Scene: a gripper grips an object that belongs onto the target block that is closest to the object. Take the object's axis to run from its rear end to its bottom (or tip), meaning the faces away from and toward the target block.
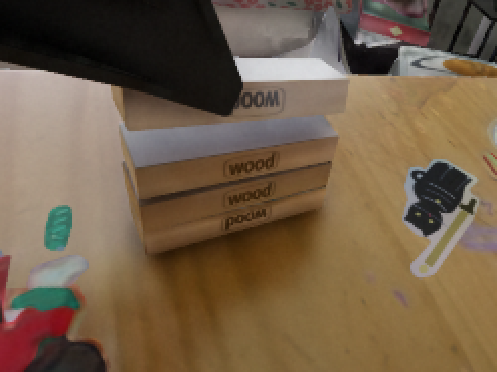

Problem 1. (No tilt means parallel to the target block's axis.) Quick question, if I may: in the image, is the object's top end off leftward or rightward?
It is off 2.4° leftward.
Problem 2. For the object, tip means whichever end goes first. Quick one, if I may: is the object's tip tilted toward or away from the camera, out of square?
Toward
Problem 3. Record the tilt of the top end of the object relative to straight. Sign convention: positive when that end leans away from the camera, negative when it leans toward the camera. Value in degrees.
10.9°
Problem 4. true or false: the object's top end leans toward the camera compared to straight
false
